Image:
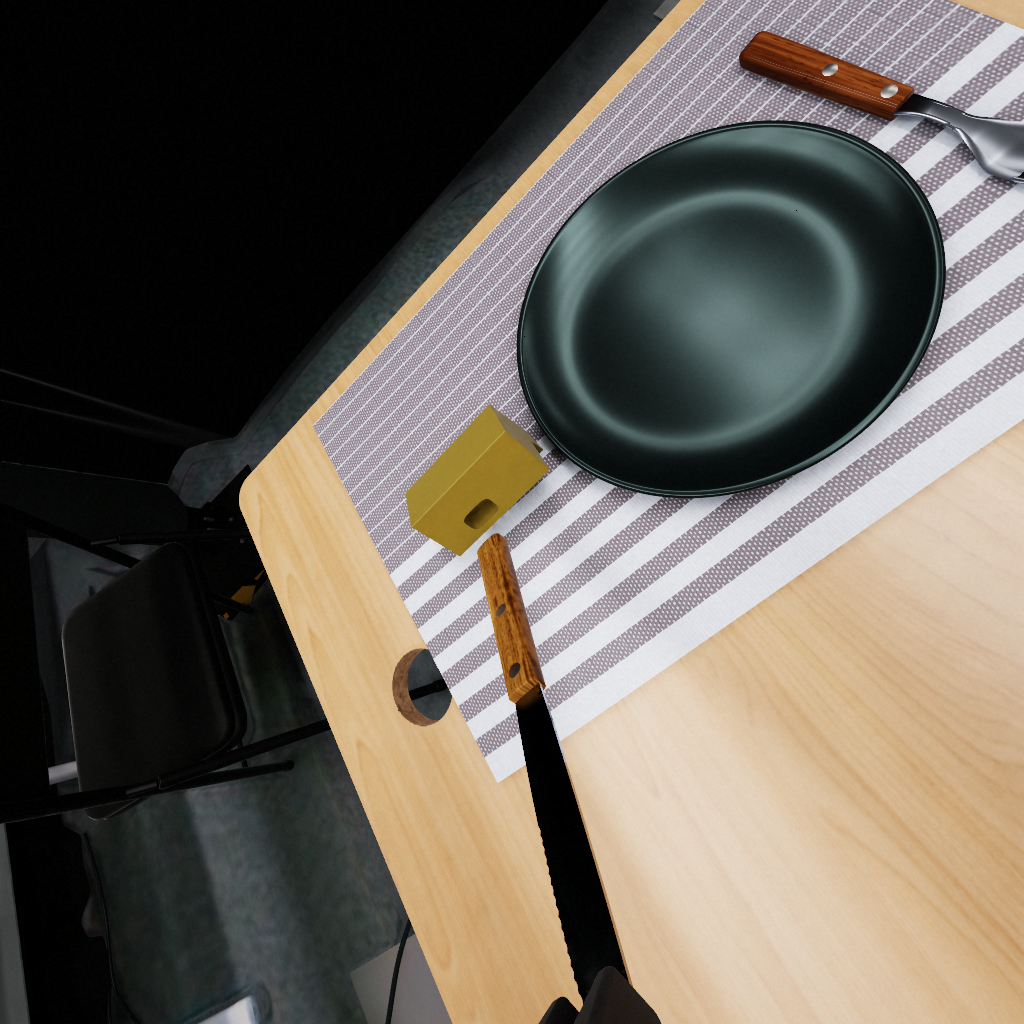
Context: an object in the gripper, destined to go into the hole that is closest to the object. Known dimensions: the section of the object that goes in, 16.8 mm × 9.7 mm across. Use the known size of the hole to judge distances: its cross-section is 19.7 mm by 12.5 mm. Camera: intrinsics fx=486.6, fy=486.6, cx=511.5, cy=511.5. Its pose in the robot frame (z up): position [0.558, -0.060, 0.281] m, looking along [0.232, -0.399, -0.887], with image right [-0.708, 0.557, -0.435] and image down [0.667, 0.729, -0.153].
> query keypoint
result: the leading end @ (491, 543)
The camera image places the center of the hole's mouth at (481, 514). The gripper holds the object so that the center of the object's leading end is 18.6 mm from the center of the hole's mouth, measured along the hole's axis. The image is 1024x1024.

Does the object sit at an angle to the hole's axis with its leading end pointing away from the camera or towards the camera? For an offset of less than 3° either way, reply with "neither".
away
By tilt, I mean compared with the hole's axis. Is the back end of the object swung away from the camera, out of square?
No
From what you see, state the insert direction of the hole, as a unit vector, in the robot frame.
[0.00, -0.86, -0.51]
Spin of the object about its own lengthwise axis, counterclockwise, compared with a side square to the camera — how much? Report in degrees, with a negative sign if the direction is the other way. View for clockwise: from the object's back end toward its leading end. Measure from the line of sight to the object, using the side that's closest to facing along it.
+35
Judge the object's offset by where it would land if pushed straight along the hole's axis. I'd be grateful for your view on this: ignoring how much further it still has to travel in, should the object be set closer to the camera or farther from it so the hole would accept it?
closer
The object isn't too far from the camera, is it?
Yes, it is.
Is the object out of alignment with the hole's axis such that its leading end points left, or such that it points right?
right
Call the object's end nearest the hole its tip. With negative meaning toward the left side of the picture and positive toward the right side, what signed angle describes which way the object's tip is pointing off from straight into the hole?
+3°
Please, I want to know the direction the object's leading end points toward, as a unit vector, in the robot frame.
[0.00, -0.79, -0.61]
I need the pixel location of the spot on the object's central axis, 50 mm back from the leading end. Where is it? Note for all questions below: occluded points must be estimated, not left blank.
(506, 604)
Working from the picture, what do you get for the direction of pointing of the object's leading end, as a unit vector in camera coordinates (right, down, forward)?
[-0.18, -0.49, 0.86]
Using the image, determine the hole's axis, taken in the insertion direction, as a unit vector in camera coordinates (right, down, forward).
[-0.26, -0.55, 0.79]
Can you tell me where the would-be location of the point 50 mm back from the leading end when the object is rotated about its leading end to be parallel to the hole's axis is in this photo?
(516, 610)
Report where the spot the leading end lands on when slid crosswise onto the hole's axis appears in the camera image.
(488, 534)
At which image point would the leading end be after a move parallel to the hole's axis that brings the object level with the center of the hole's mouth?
(483, 523)
